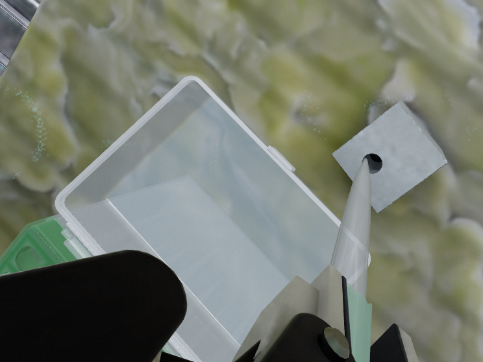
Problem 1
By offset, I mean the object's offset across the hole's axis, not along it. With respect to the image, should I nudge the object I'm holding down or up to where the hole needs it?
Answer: down
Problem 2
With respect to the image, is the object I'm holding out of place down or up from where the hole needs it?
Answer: up
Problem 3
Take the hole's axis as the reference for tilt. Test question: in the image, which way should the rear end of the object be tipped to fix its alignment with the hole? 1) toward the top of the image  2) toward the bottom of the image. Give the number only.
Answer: 1
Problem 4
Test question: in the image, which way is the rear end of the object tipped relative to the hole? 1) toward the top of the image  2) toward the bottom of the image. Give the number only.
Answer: 2
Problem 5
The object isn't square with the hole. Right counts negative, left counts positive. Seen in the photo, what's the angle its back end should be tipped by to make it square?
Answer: 4.7°
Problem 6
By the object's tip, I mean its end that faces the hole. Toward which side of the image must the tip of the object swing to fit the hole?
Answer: Right
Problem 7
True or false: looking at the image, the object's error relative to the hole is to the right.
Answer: False
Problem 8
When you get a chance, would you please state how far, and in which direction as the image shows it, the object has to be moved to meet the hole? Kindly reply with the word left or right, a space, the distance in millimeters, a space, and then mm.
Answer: right 2.9 mm
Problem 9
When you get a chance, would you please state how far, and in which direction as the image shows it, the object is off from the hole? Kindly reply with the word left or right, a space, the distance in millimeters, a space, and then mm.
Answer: left 2.9 mm
